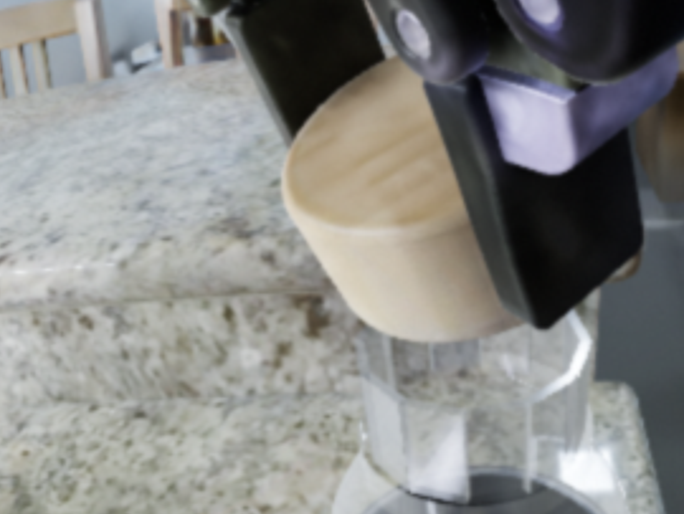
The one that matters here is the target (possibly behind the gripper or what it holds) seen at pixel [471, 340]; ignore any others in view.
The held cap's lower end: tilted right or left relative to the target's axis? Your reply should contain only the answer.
Right
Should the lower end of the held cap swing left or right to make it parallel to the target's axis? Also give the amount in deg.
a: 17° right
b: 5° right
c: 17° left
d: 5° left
c
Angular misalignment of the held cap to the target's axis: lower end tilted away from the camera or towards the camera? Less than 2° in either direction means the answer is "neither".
Away
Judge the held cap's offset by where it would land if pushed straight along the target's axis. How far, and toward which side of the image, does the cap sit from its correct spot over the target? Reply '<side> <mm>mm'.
right 2mm
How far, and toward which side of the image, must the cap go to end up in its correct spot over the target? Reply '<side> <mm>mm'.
left 2mm
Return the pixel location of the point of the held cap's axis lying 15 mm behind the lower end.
(447, 156)
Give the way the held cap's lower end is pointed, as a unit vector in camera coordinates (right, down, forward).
[0.33, 0.55, 0.76]
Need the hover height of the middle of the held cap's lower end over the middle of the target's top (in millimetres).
24
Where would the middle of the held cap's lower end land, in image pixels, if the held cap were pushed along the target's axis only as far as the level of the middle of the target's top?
(482, 345)
